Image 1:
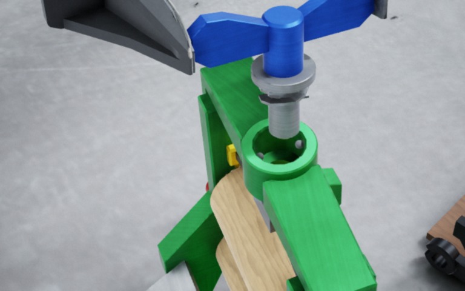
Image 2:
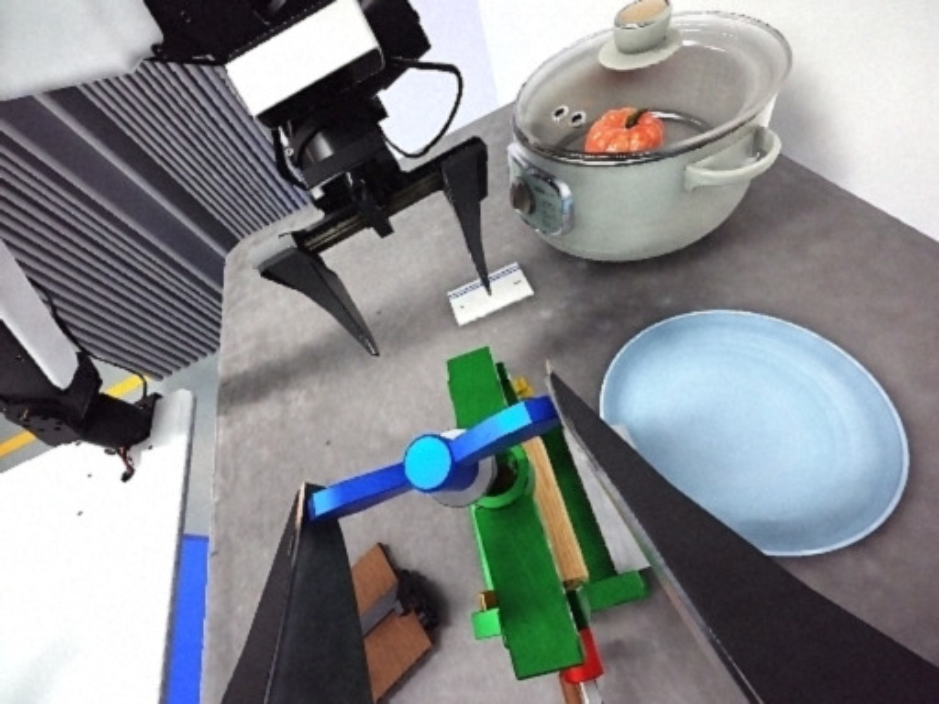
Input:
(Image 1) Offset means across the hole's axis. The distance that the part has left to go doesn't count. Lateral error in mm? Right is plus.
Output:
2 mm

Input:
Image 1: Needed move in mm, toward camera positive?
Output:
2 mm

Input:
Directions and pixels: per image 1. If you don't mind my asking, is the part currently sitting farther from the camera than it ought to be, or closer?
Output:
farther

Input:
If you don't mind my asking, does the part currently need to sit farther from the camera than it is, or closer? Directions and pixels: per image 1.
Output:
closer

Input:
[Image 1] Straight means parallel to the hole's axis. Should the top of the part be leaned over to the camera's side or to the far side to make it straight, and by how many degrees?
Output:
To the camera's side, 11 degrees.
